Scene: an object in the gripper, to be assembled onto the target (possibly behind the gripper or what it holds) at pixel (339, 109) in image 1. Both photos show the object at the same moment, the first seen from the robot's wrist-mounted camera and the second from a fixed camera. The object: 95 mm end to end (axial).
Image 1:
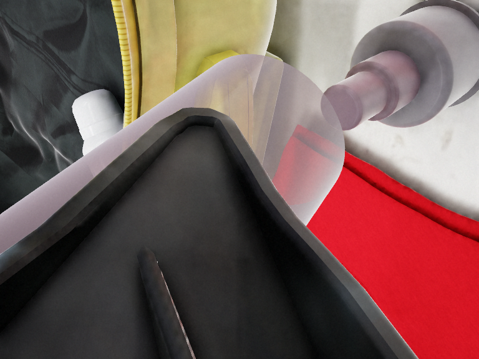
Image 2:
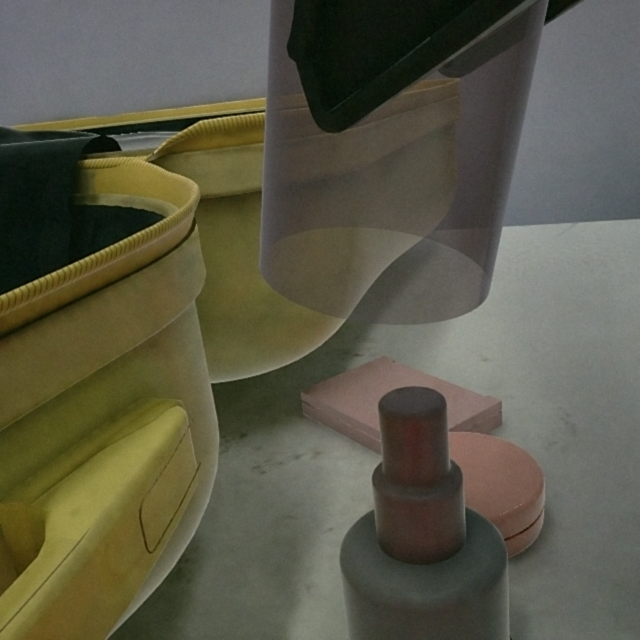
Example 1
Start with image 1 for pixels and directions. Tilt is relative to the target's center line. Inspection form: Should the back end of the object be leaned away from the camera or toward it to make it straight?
The back end should be leaned 5° away from the camera.

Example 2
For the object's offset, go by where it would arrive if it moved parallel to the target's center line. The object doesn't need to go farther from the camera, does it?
No, it doesn't.

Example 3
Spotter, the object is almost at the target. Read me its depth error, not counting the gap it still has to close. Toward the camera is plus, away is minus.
-4.9 mm

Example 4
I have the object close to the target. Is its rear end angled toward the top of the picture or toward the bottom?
Bottom

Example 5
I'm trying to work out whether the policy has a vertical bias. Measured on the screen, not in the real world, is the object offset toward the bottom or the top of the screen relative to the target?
Top

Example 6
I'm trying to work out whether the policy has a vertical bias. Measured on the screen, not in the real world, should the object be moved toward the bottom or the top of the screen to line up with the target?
Bottom
